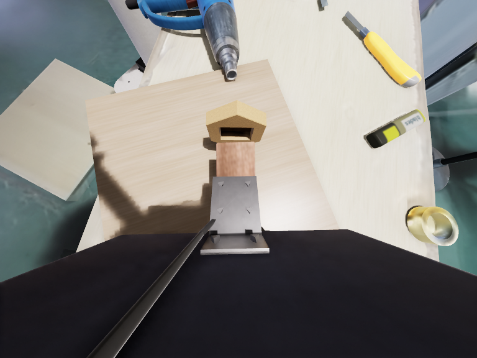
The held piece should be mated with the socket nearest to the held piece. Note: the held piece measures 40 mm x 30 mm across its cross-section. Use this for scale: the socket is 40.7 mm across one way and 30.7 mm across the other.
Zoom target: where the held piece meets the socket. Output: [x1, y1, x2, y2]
[170, 80, 280, 190]
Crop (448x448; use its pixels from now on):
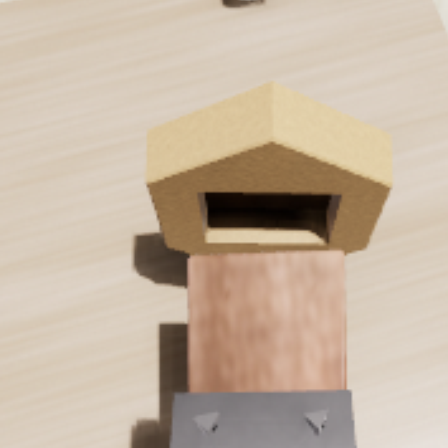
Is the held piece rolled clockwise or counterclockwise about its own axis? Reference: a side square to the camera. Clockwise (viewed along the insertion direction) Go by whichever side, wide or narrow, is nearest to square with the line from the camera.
Counterclockwise
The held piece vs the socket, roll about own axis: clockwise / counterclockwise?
Counterclockwise
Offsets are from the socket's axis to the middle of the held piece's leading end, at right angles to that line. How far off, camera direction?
12.8 mm too close to the camera.
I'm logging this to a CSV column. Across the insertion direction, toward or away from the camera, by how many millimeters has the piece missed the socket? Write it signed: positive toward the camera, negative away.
12.8
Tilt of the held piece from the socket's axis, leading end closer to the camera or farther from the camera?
Closer
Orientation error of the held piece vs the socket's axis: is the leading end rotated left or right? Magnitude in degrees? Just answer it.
0°
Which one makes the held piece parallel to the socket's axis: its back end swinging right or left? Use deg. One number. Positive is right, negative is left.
0
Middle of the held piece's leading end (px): [271, 267]
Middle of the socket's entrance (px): [268, 220]
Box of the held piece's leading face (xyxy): [187, 248, 345, 282]
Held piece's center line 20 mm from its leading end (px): [272, 339]
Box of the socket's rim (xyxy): [197, 192, 342, 244]
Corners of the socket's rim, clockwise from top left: [197, 192], [342, 194], [328, 244], [205, 242]
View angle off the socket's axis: 62°
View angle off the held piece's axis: 75°
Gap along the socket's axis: 21.1 mm
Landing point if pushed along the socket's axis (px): [270, 197]
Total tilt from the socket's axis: 9°
